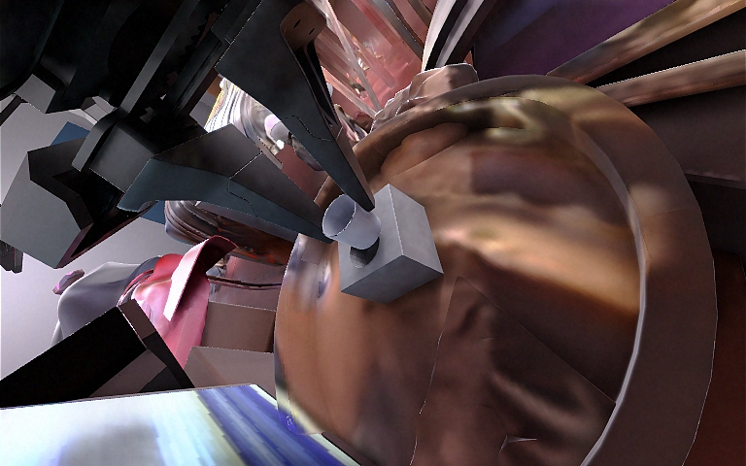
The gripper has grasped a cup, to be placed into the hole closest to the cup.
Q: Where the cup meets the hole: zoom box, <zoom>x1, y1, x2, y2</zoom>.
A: <zoom>300, 180, 430, 310</zoom>
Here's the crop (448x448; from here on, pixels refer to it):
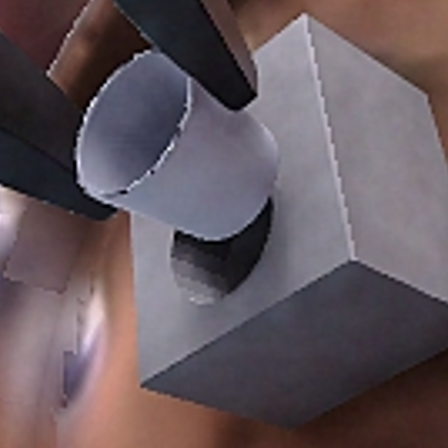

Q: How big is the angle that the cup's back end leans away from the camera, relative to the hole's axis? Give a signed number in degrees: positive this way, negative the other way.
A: -3

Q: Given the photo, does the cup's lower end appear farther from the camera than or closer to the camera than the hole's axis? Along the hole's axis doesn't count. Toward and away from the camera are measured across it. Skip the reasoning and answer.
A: closer

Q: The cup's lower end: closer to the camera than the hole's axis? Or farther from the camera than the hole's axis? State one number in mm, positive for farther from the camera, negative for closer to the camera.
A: -4.4

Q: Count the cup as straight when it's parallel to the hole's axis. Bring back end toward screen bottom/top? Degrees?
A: Toward screen bottom, 4°
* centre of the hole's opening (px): (219, 231)
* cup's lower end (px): (231, 182)
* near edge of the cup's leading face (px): (271, 199)
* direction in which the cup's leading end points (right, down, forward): [0.65, 0.40, 0.65]

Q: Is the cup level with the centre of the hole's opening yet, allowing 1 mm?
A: no
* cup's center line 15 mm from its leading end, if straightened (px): (149, 142)
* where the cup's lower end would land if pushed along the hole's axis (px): (257, 194)
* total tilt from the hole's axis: 5°
